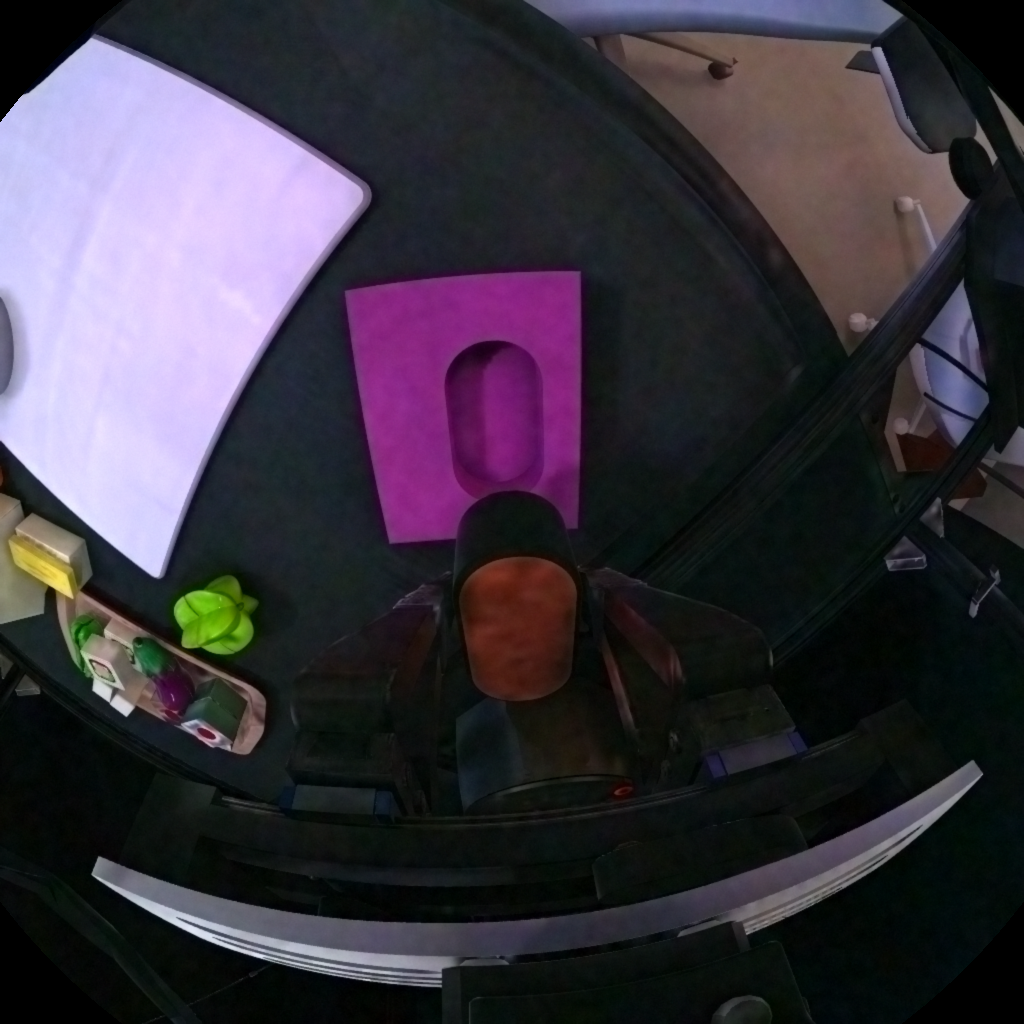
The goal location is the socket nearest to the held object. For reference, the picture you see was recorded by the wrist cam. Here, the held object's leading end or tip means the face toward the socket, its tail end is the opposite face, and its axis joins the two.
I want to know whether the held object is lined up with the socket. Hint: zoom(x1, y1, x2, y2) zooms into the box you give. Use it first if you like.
zoom(350, 250, 870, 770)
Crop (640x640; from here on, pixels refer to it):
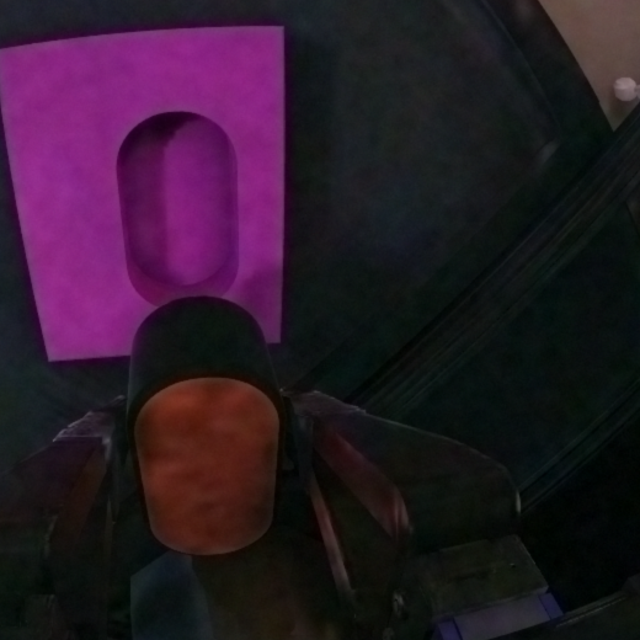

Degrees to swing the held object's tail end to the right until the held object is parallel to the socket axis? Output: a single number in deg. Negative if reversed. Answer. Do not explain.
+1

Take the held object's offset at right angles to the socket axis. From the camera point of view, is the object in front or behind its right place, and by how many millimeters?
Behind, 39.7 mm

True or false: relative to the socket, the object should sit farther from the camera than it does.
False
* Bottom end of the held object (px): [201, 396]
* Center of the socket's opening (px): [180, 217]
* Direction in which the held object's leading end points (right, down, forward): [-0.06, -0.52, 0.85]
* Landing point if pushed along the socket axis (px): [191, 321]
